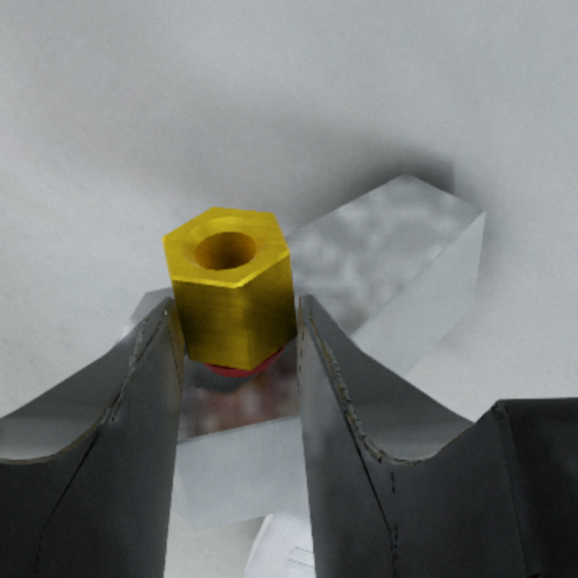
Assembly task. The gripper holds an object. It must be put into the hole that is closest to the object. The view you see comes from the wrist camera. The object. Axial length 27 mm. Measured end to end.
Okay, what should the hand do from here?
Move the object 0.48 cm left and 0.34 cm away from the camera. Then push it straight in.
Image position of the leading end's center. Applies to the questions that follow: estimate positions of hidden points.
(240, 345)
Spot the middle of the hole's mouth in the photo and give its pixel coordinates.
(217, 346)
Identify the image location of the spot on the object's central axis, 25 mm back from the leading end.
(225, 251)
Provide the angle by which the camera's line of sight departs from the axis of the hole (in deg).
45°
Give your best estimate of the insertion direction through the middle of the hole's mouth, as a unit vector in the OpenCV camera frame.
[0.08, 0.71, 0.70]
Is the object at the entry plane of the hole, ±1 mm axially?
no
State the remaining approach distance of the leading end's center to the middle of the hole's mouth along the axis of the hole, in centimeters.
0.28 cm
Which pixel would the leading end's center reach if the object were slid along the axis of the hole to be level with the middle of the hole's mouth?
(242, 354)
